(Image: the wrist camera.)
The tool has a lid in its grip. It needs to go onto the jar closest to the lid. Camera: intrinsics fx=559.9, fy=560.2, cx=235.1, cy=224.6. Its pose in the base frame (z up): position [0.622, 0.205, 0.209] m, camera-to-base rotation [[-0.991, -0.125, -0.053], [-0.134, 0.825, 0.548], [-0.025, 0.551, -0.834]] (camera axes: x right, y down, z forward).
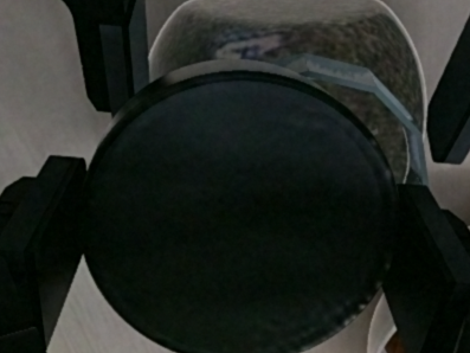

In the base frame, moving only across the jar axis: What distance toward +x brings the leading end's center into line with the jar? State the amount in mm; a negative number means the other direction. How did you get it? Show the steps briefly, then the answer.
Move to the right ≈ 17.3 mm, along [-0.98, -0.21, 0.00]
Move away from the viewer ≈ 2.3 mm, along [-0.21, 0.98, 0.00]
x: 17.3 × -0.98 + 2.3 × -0.21 = -17.4 mm
=> -17.4
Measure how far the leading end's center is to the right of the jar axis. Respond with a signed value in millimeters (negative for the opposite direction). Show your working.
Leading end at [233, 205], jar at [304, 193]
Gap along the axis ≈ 7.8 mm
Pushed straight on, it lands at [234, 189]
Its miss has a component of 70.0 px to the left
Scale that way ≈ 4.04 px/mm
Offset = 70.0 / 4.04 = 17.3 mm
=> -17.3
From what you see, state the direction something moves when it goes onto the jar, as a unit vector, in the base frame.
[0.00, 0.00, -1.00]
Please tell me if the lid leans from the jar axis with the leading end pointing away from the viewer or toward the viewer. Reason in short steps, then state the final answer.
If it were straight, the lid would be seen about 31° from end-on
It's seen about 23° from end-on
Its tail end leans 31 - 23 = 8° toward the viewer, so its leading end points away from the viewer
=> Away
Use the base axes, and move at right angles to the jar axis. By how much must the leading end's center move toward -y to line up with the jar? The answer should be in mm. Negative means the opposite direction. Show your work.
Move to the right ≈ 17.3 mm, along [-0.98, -0.21, 0.00]
Move away from the viewer ≈ 2.3 mm, along [-0.21, 0.98, 0.00]
y: 17.3 × -0.21 + 2.3 × 0.98 = -1.4 mm
=> 1.4
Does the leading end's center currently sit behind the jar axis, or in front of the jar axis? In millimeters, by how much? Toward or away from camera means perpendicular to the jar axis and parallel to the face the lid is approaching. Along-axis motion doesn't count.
2.3 mm in front
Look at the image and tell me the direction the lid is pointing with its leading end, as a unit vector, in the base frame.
[0.02, 0.16, -0.99]
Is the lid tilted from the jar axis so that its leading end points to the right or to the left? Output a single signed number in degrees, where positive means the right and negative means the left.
-3
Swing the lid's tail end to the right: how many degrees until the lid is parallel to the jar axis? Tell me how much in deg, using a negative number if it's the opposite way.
-3
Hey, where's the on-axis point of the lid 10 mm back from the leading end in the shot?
[233, 223]
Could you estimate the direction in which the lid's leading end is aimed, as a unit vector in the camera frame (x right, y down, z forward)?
[-0.01, -0.42, 0.91]
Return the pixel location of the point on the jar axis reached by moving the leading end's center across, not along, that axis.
[306, 210]
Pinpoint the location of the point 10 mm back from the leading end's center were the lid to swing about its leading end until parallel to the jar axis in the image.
[231, 229]
